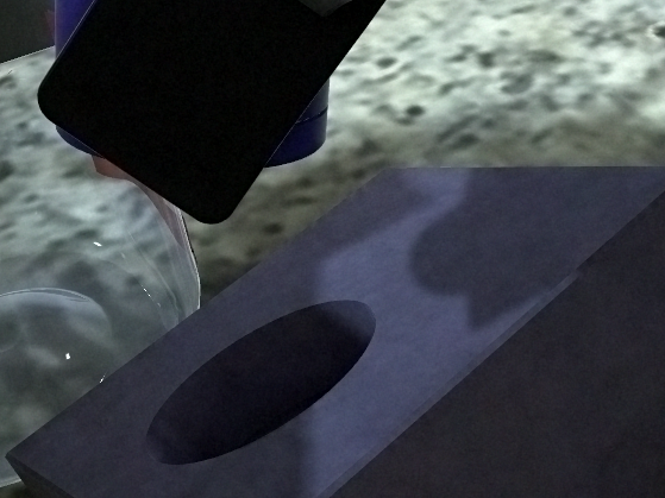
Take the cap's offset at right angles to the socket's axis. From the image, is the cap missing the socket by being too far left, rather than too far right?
No
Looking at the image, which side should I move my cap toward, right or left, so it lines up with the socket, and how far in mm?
Left, 8.2 mm
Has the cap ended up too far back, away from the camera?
No
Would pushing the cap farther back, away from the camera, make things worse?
No
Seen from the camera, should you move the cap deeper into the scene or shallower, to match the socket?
Deeper
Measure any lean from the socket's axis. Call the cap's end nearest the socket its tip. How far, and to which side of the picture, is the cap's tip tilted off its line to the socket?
31.0° to the left
